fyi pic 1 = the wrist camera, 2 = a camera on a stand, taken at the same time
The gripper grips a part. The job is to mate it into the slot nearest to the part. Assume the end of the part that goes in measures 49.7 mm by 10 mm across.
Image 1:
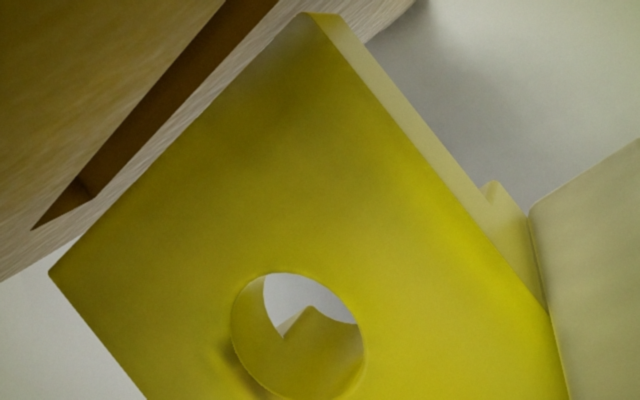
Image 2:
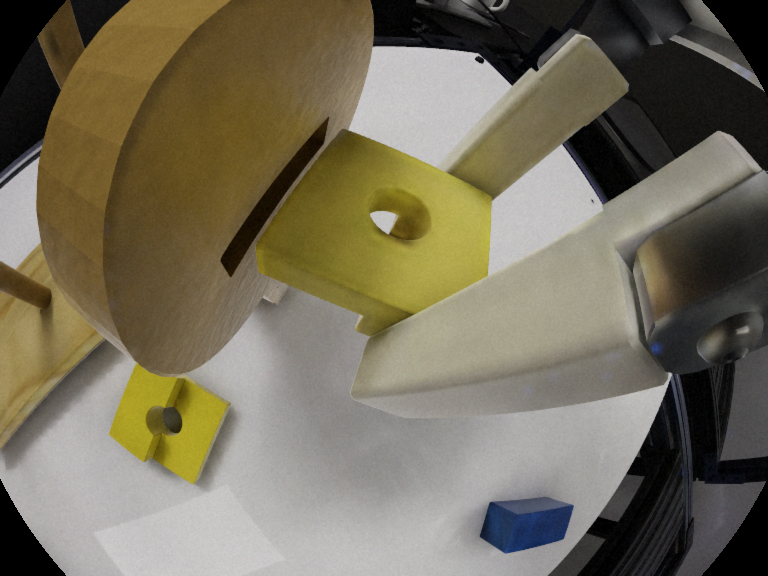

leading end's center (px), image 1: [176, 155]
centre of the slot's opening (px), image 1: [146, 121]
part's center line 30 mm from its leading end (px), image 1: [332, 350]
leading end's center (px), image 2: [303, 186]
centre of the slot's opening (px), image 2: [280, 187]
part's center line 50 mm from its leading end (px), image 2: [477, 262]
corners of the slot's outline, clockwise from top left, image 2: [329, 115], [324, 143], [230, 278], [219, 259]
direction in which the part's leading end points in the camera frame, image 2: [-0.92, -0.38, -0.13]
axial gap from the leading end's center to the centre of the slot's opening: 5.8 mm
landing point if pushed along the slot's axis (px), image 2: [284, 177]
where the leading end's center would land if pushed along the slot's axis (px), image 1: [145, 115]
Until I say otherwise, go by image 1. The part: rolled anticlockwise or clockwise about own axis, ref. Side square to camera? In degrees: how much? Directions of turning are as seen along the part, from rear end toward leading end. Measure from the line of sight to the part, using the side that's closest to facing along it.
anticlockwise, 35°
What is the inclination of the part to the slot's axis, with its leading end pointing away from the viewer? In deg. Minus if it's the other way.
+4
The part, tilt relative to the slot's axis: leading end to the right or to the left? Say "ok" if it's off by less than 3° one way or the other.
ok
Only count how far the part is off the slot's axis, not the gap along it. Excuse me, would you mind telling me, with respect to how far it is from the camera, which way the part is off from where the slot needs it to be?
Too near the camera
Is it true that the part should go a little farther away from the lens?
Yes
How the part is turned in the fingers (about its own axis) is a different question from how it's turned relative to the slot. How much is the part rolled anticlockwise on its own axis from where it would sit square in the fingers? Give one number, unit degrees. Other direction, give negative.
0
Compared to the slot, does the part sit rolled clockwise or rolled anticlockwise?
clockwise
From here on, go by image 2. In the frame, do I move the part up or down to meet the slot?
down
